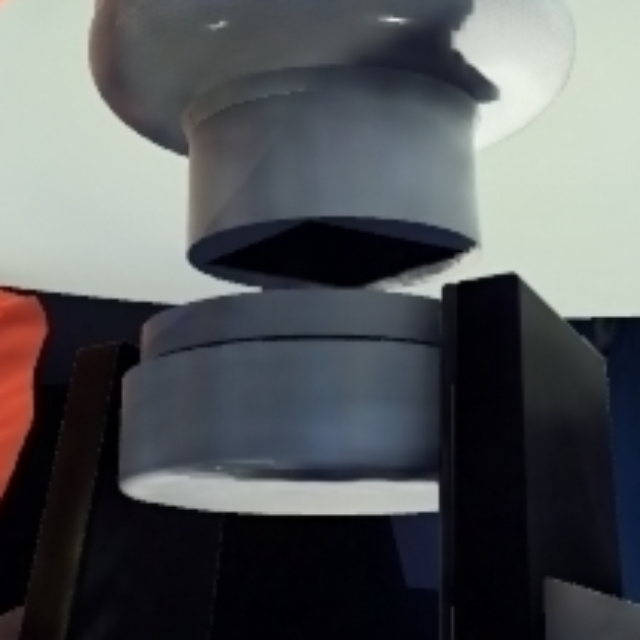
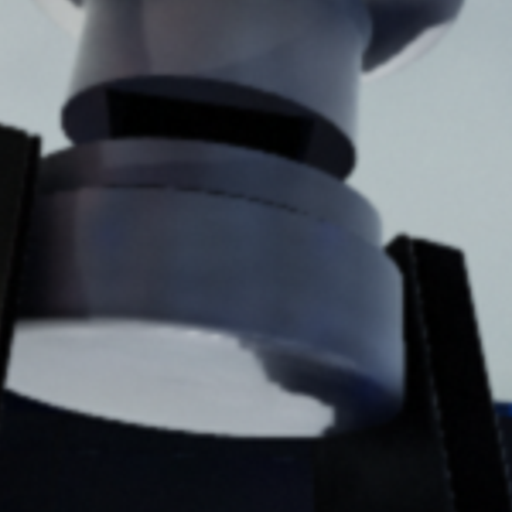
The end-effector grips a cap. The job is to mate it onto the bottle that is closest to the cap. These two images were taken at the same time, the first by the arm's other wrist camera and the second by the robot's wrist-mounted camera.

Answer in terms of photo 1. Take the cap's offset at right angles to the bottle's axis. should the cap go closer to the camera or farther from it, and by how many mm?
farther from the camera, 1.8 mm
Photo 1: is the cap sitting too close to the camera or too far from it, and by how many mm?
too close to the camera, 1.8 mm
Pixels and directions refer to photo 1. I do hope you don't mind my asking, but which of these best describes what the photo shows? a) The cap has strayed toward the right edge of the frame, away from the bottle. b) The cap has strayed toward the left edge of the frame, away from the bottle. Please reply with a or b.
b
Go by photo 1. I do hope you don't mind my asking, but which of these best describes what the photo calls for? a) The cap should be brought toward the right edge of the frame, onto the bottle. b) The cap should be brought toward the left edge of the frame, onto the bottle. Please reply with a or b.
a
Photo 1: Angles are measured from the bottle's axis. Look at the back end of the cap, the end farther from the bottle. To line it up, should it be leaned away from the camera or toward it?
Away
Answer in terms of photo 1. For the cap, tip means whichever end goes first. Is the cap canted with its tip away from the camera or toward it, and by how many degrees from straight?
Tip away from the camera, 2°
